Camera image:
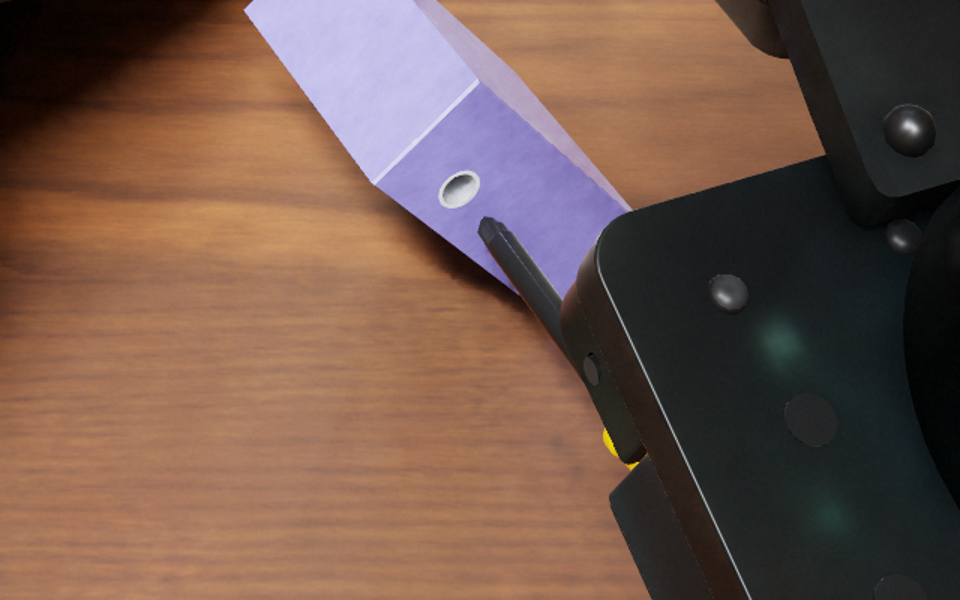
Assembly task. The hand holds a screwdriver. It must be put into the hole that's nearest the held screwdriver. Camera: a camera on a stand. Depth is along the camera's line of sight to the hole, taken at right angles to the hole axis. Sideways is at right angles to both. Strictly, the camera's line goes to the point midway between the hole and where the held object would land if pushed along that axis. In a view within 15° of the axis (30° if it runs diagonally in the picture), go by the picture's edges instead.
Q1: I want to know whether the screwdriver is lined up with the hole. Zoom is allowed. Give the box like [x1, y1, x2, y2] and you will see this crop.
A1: [430, 120, 630, 320]
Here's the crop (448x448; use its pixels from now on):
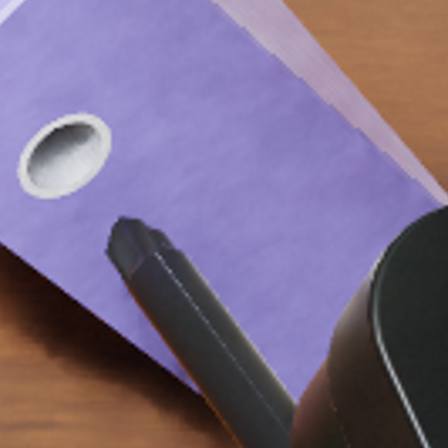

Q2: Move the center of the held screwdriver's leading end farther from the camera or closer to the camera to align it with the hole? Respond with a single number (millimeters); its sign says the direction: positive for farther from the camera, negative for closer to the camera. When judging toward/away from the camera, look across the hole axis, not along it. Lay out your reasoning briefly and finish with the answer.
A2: Leading end at (120, 222), hole at (64, 156)
Gap along the axis ≈ 3.6 mm
Pushed straight in, it lands at (96, 192)
Its miss has a component of 48.3 px farther from the camera
Scale that way ≈ 9.42 px/mm
Offset = 48.3 / 9.42 = 5.1 mm
Answer: -5.1

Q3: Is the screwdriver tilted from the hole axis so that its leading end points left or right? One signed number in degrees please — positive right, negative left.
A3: +1

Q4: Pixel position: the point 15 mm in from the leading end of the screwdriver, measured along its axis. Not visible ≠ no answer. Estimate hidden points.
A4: (220, 359)

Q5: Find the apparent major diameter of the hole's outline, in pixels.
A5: 84

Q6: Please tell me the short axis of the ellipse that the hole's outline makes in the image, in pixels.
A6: 56

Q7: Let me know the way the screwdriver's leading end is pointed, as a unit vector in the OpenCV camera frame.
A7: [-0.46, -0.65, 0.61]

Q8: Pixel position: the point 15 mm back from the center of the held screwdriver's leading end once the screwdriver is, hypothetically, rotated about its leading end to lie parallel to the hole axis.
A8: (221, 353)
